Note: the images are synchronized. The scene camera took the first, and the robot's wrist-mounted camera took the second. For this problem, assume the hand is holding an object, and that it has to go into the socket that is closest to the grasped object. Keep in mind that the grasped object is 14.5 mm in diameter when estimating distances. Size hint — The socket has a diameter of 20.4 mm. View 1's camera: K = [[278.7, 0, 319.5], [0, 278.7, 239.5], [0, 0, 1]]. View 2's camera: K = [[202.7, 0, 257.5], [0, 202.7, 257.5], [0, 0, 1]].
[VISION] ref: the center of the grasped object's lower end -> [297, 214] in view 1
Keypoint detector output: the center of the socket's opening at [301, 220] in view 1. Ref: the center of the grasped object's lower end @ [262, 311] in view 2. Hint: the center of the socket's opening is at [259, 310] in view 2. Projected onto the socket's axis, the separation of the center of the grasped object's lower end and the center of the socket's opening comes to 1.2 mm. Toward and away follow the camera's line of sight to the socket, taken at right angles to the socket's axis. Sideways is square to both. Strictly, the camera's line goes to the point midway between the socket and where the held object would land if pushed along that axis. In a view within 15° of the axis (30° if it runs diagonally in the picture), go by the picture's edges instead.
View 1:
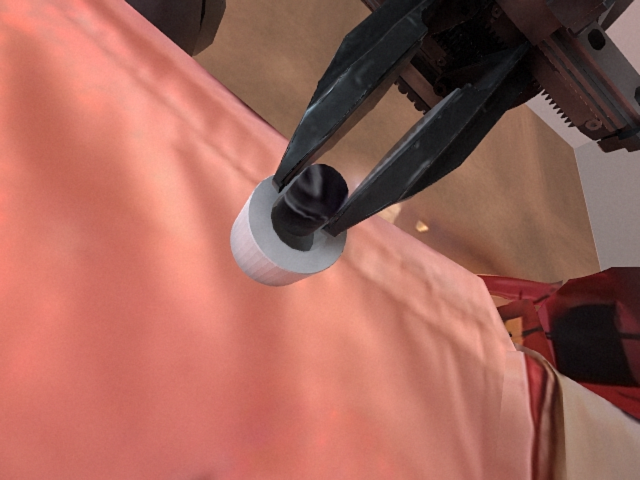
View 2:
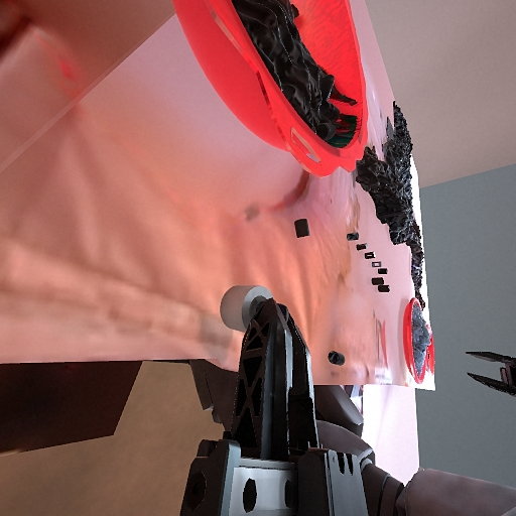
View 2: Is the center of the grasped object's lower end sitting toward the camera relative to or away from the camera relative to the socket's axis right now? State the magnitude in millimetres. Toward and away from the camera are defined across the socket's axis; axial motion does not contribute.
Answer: 2 mm away
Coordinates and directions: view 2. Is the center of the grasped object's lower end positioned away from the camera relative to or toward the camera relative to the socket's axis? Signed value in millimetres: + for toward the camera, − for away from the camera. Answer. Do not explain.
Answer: -2
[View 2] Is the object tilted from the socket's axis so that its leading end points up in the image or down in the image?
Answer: up
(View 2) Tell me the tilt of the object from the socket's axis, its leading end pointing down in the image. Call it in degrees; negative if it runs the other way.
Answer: -3
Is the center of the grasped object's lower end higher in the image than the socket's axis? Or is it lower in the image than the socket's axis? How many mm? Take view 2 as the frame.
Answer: 0 mm
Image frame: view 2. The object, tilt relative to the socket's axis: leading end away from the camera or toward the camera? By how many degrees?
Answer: 0°
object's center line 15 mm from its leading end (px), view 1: [321, 192]
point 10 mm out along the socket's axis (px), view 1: [316, 208]
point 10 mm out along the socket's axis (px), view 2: [270, 311]
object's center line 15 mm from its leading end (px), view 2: [278, 314]
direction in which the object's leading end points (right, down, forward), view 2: [-0.69, 0.03, 0.72]
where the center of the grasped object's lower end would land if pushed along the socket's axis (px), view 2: [261, 311]
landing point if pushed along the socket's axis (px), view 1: [296, 216]
